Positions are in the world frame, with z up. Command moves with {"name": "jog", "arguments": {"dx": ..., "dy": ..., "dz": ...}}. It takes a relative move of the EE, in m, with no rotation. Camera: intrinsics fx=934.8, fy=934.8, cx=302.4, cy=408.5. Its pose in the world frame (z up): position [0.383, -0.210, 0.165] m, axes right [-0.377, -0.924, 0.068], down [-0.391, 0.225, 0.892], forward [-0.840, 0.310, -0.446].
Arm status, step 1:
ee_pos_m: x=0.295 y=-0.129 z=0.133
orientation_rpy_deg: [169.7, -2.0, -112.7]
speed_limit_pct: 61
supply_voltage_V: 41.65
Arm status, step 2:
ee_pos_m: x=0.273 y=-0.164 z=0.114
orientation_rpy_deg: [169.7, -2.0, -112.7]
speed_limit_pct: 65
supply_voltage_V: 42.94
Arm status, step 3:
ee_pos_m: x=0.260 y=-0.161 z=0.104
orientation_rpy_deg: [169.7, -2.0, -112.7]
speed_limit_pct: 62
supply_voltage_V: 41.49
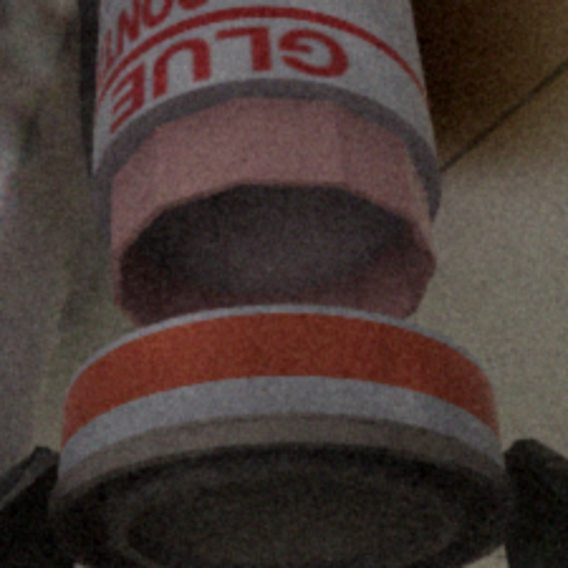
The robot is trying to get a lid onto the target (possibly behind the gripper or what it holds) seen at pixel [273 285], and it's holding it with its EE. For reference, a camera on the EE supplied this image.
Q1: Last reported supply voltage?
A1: 41.49 V
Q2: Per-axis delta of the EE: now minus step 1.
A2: x=-0.035 y=-0.032 z=-0.029
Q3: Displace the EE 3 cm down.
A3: {"name": "jog", "arguments": {"dx": 0.000, "dy": 0.000, "dz": -0.030}}
